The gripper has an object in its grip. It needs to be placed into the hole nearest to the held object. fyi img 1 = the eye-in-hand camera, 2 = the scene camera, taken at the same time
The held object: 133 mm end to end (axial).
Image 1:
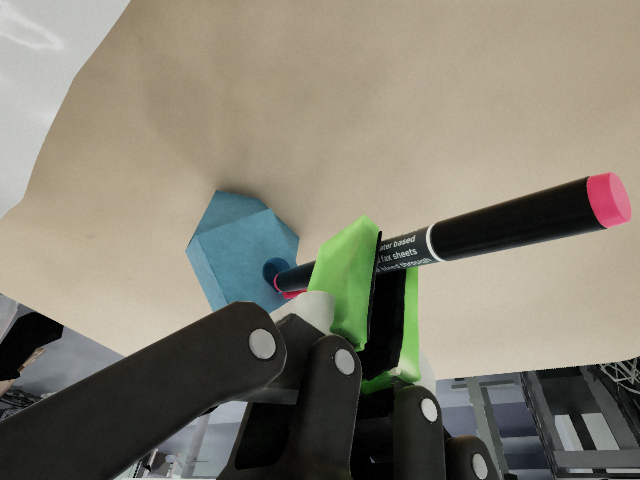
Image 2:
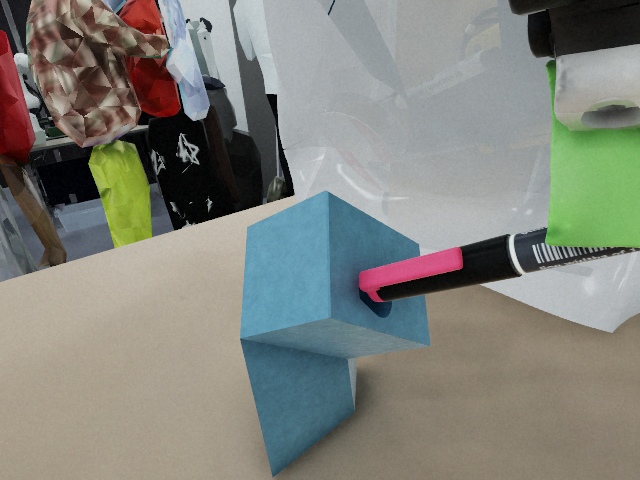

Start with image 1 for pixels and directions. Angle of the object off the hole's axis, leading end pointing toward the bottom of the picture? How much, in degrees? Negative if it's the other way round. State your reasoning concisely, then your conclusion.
Leading end at (283, 285)
50 mm back along its center line: (341, 271)
If it were straight, that would be at (335, 270)
The difference has a component of 2.6 px toward the bottom of the picture
At about 2.64 px/mm, that's 2.6 / 2.64 = 1.0 mm
Its back end leans asin(1.0 / 50) = 1° that way, so its leading end points toward the top of the picture
So: -1
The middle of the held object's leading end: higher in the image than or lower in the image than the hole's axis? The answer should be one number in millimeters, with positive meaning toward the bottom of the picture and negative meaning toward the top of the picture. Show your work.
Leading end at (283, 285), hole at (278, 274)
Gap along the axis ≈ 2.3 mm
Pushed straight in, it lands at (281, 285)
Its miss has a component of 11.4 px toward the bottom of the picture
Scale that way ≈ 1.94 px/mm
Offset = 11.4 / 1.94 = 5.9 mm
So: 5.9
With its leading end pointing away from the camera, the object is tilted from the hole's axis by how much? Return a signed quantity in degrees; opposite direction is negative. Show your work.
Leading end at (283, 285)
50 mm back along its center line: (341, 271)
If it were straight, that would be at (335, 270)
The difference has a component of 5.3 px further from the camera
At about 2.19 px/mm, that's 5.3 / 2.19 = 2.4 mm
Its back end leans asin(2.4 / 50) = 3° that way, so its leading end points nearer to the camera
So: -3
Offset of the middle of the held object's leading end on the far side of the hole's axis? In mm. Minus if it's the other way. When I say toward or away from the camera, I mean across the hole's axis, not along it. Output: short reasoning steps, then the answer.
Image 1: leading end at (283, 285), hole at (278, 274)
Image 2: leading end at (371, 285), hole at (376, 293)
Let g be the gap along the axis, d the offset away from image 1's camera, and s the offset downward in image 1
s ≈ 5.8 mm
In image 1 it looks 0.8 mm out along the axis: 0.39 g + 0.92 d - 0.04 s = 0.8
In image 2 it looks -0.8 mm out along the axis: 0.85 g - 0.26 d - 0.47 s = -0.8
Solving: g = 2.3 mm, d = 0.1 mm
So: 0.1
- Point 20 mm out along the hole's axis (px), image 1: (294, 269)
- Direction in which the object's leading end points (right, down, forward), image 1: [-0.53, 0.22, 0.82]
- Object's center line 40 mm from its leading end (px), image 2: (494, 257)
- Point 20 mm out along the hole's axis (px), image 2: (430, 279)
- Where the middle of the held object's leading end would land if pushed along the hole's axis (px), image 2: (365, 287)
